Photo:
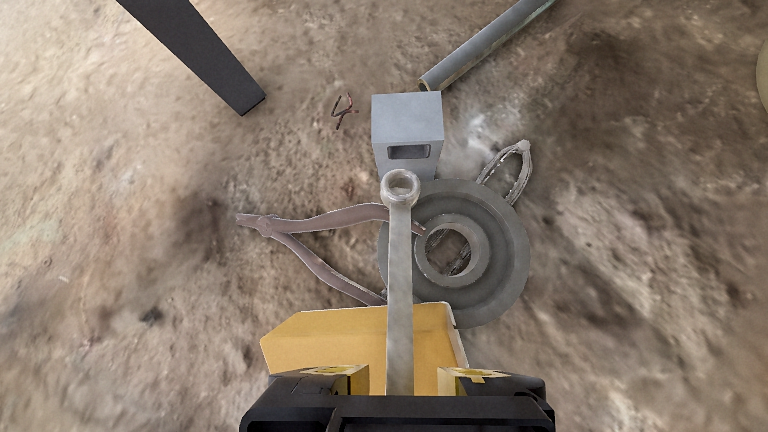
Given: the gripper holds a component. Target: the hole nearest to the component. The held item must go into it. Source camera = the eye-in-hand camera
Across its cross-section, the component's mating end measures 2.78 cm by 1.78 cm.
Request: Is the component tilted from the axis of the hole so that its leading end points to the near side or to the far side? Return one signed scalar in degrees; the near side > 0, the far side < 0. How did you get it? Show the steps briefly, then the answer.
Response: If it were straight, the component would be seen about 66° from end-on
It's seen about 53° from end-on
Its back end leans 66 - 53 = 13° to the near side, so its leading end points to the far side
Answer: -13

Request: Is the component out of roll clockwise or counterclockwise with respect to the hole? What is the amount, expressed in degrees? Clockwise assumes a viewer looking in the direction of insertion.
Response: Clockwise, 7 degrees

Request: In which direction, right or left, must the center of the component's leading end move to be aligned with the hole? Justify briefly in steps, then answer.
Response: Leading end at (399,174), hole at (408,152)
Gap along the axis ≈ 20.3 mm
Pushed straight in, it lands at (399,149)
Its miss has a component of 9.9 px left
Scale that way ≈ 1.31 px/mm
Offset = 9.9 / 1.31 = 7.6 mm
Answer: Right

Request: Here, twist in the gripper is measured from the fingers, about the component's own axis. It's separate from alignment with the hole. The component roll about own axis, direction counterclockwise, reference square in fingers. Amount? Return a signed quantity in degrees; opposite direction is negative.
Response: -6

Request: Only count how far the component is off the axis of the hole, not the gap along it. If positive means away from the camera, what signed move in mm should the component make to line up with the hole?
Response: +4.8 mm

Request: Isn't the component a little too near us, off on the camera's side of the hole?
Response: Yes

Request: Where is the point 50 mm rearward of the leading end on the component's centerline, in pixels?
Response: (400,236)

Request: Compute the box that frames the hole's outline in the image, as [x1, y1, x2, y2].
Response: [388, 144, 429, 159]

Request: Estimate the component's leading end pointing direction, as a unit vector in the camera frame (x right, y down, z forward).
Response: [0.01, -0.88, 0.47]

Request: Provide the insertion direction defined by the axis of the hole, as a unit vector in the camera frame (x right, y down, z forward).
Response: [-0.01, -0.96, 0.26]

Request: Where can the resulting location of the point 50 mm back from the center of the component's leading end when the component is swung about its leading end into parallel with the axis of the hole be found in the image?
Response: (401,241)
